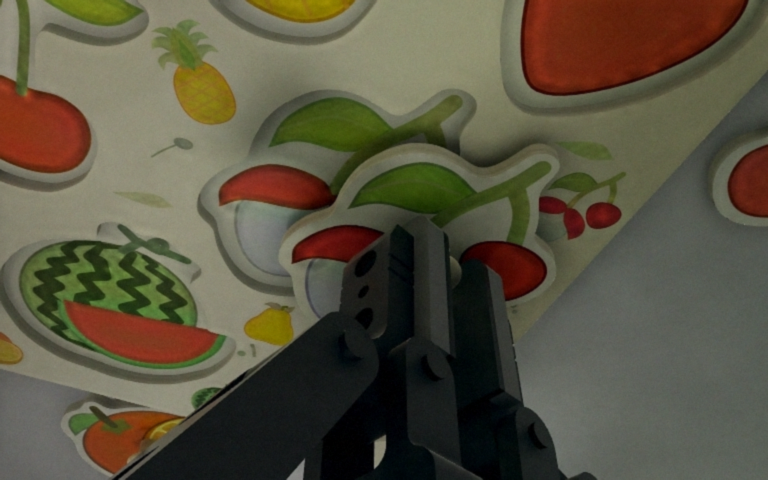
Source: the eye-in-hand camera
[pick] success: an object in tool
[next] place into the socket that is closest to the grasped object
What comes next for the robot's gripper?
Move the object 18.7 mm left and 8.5 mm towards the camera. Then guide it straight in.
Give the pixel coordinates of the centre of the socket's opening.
(341, 201)
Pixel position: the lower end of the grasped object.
(418, 242)
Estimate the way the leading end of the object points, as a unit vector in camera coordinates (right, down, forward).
[0.04, -0.68, 0.73]
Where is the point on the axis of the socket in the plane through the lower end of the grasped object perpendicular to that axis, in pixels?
(340, 212)
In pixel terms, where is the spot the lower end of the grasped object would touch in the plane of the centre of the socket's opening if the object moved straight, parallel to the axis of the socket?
(418, 230)
